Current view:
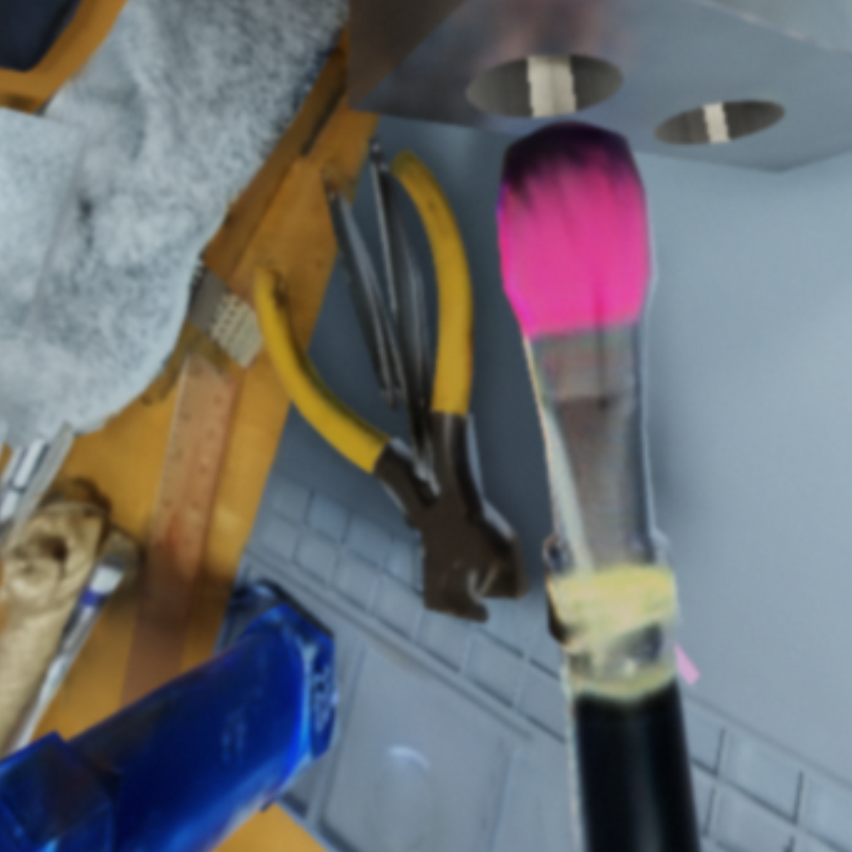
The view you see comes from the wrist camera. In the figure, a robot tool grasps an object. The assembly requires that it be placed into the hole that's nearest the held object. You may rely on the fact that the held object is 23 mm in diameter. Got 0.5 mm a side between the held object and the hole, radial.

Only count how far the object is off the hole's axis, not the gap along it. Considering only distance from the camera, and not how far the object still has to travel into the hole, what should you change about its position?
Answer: Move it closer to the camera
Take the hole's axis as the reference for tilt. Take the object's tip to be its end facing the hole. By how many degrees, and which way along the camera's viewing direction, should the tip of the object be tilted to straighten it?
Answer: 2° toward the camera
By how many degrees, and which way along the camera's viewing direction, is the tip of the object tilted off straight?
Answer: 2° away from the camera
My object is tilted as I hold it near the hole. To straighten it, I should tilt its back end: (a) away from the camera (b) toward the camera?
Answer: a
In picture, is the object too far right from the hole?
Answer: Yes
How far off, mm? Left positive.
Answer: -2.3 mm
